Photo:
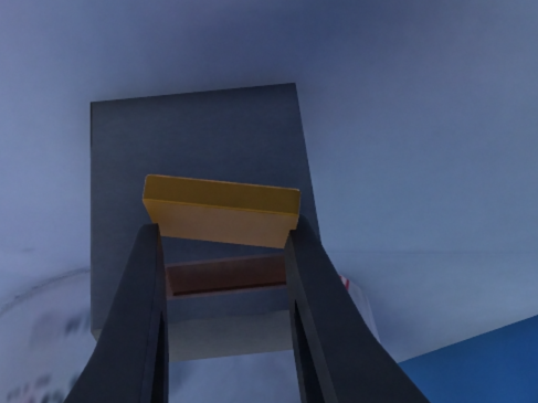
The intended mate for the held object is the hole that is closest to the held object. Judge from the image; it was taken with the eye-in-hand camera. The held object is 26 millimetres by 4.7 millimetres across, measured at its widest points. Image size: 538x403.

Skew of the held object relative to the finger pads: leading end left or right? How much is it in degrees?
2° right

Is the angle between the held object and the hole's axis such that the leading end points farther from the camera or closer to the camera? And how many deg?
12° farther

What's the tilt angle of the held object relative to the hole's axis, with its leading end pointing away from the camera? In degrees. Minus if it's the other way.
+12

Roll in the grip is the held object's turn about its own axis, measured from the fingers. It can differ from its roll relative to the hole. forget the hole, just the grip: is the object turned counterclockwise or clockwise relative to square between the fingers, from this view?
clockwise

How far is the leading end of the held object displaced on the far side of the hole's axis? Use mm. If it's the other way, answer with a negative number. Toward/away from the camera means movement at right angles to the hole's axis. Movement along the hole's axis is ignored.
-0.4

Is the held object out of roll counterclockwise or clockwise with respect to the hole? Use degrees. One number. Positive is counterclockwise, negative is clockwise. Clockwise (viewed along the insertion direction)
-12

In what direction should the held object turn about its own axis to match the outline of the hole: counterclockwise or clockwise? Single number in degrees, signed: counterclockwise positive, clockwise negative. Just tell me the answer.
+12
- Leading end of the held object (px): [225, 231]
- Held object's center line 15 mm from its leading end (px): [223, 211]
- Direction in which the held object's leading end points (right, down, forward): [0.01, 0.32, 0.95]
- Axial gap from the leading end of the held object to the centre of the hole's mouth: 23.9 mm
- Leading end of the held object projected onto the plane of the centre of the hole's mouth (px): [230, 277]
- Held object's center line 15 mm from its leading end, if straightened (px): [222, 195]
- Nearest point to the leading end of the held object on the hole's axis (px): [225, 229]
